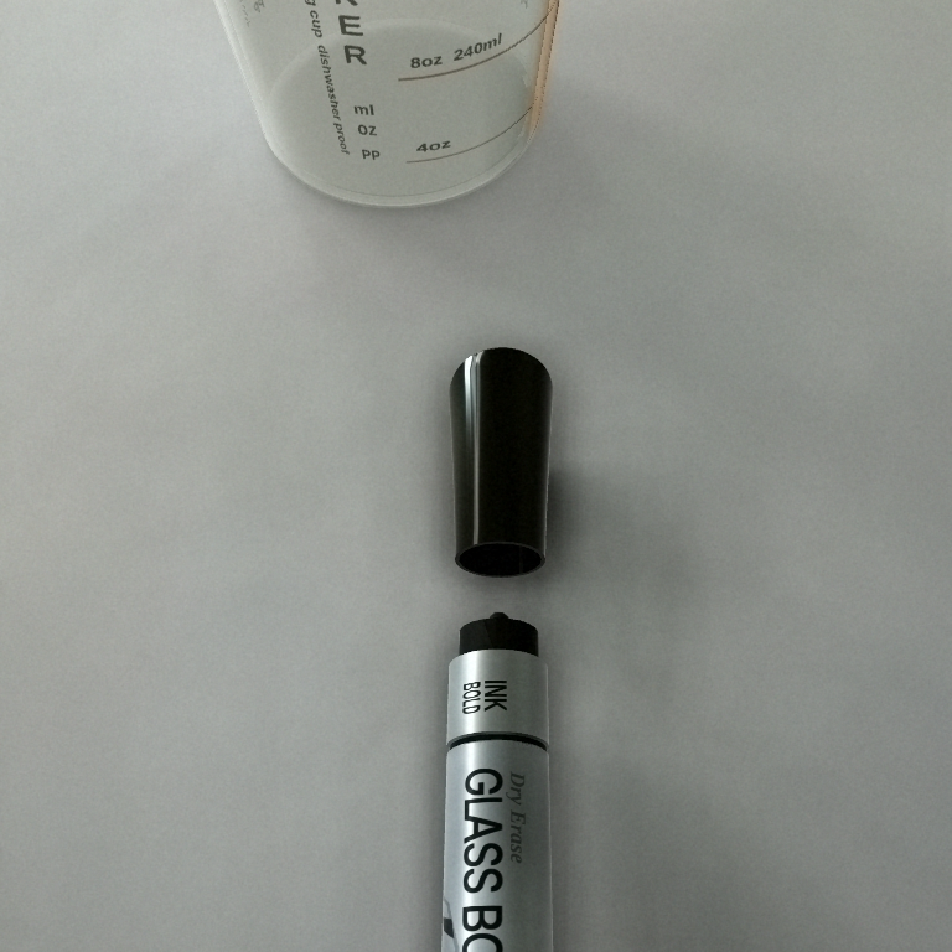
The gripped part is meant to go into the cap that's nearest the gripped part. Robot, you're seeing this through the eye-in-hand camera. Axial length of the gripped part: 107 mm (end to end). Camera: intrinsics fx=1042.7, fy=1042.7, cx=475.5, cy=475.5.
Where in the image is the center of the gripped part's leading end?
[498, 612]

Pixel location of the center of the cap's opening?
[500, 560]

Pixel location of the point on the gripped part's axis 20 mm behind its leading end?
[498, 728]

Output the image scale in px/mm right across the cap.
5.6

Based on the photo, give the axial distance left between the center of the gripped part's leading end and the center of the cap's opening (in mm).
12

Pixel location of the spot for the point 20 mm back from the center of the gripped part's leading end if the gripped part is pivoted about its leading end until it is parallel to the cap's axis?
[498, 730]

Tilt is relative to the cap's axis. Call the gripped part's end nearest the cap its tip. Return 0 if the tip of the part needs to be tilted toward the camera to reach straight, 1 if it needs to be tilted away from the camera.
0

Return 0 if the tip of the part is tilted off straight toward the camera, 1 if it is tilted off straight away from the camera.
1

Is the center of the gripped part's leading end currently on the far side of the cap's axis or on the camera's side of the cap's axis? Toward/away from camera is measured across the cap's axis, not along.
Camera's side

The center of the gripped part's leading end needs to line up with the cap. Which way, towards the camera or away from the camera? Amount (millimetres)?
5 mm away
